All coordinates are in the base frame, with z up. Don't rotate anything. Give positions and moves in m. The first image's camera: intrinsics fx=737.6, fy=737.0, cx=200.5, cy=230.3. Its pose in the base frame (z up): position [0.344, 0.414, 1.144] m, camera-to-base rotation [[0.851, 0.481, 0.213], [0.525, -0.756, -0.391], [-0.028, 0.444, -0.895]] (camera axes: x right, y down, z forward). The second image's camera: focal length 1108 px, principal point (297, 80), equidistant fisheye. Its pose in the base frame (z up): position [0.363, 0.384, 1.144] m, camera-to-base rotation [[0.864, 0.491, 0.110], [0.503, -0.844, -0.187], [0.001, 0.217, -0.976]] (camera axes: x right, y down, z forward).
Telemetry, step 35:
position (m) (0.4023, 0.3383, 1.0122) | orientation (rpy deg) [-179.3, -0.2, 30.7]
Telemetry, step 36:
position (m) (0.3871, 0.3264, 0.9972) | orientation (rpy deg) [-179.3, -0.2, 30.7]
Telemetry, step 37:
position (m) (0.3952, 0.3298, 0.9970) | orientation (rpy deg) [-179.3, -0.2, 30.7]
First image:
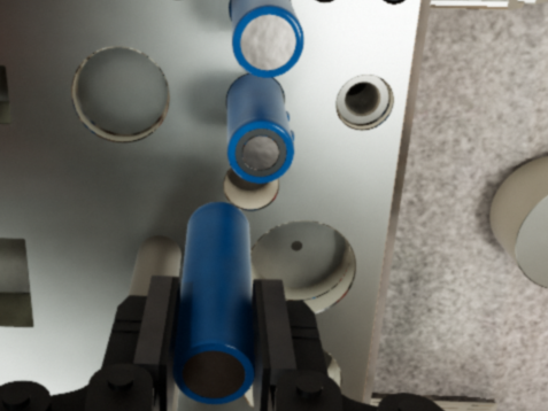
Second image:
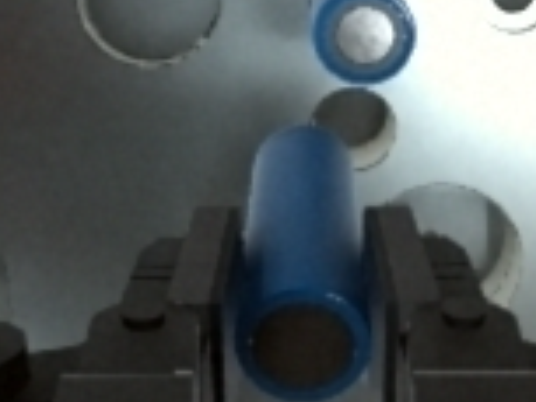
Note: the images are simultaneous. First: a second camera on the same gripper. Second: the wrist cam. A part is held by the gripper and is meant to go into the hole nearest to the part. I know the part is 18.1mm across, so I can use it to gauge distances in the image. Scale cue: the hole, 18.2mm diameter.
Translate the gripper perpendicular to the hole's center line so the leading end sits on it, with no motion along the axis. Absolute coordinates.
(0.4065, 0.3325, 0.9970)
